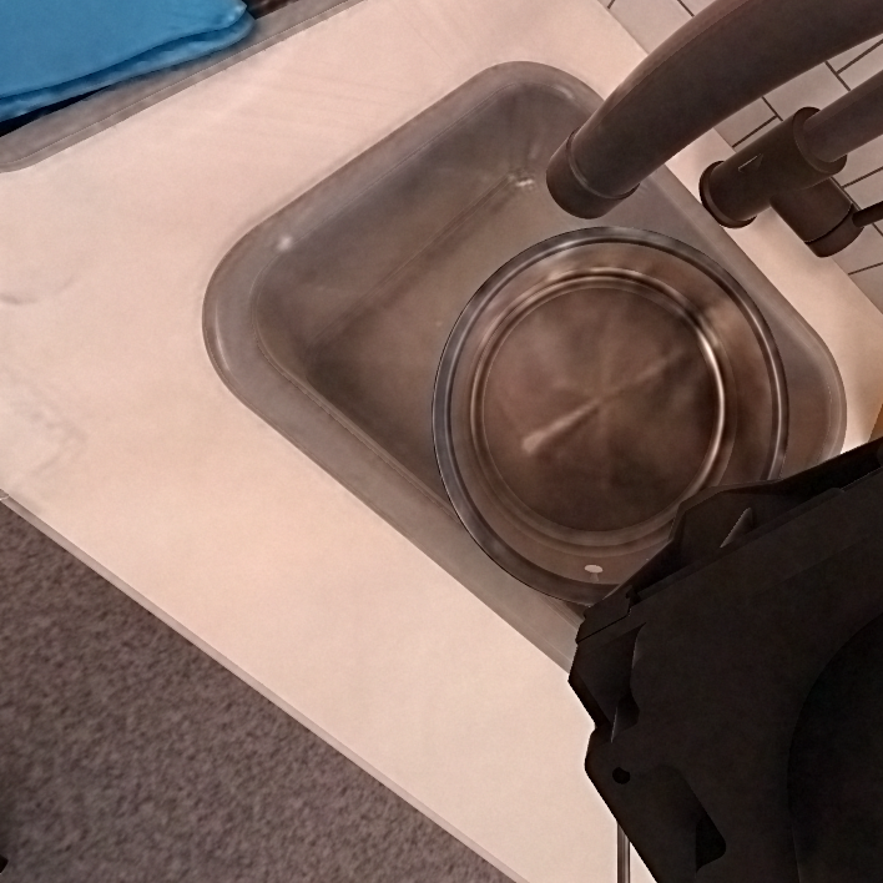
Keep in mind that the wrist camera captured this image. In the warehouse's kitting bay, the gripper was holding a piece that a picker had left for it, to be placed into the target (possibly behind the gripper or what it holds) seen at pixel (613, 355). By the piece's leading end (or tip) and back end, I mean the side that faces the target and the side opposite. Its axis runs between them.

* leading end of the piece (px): [604, 402]
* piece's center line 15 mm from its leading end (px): [613, 400]
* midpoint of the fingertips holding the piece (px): [705, 509]
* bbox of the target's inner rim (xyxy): [197, 55, 853, 739]
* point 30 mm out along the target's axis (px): [650, 344]
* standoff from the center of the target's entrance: 37 mm
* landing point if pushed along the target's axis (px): [561, 408]
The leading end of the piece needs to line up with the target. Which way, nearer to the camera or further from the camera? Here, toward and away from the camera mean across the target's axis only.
further
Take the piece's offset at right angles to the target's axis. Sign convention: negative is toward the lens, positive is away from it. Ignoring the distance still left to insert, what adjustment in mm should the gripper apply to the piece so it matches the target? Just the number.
26
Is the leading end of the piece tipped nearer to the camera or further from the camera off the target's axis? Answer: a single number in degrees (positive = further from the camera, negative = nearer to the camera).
+15
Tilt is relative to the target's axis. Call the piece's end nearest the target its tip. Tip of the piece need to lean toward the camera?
Yes
